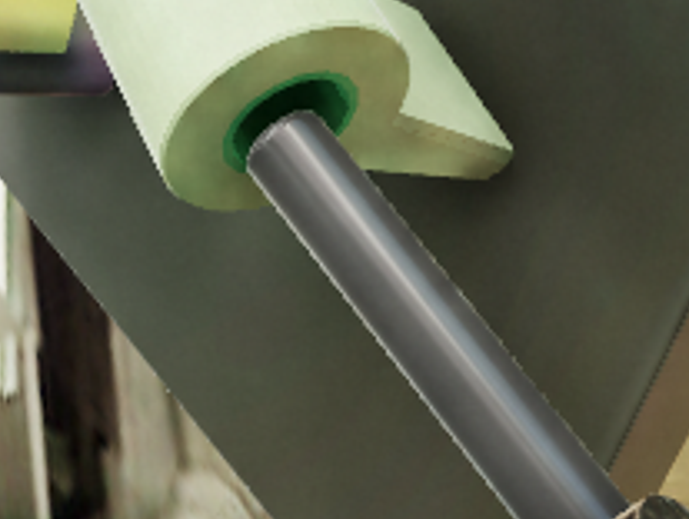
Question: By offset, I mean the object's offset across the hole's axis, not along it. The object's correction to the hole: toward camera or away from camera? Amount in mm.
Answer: Away from camera, 3.9 mm.

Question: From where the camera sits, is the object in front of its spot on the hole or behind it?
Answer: in front

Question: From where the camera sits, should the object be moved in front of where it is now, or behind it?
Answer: behind

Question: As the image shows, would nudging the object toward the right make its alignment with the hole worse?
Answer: No

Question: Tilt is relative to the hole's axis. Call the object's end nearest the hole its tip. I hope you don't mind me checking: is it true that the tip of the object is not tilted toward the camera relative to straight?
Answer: No

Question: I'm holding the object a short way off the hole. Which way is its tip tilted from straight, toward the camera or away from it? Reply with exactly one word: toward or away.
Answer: toward

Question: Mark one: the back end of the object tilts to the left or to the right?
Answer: right

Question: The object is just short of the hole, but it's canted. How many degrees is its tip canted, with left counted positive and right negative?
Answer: +8°
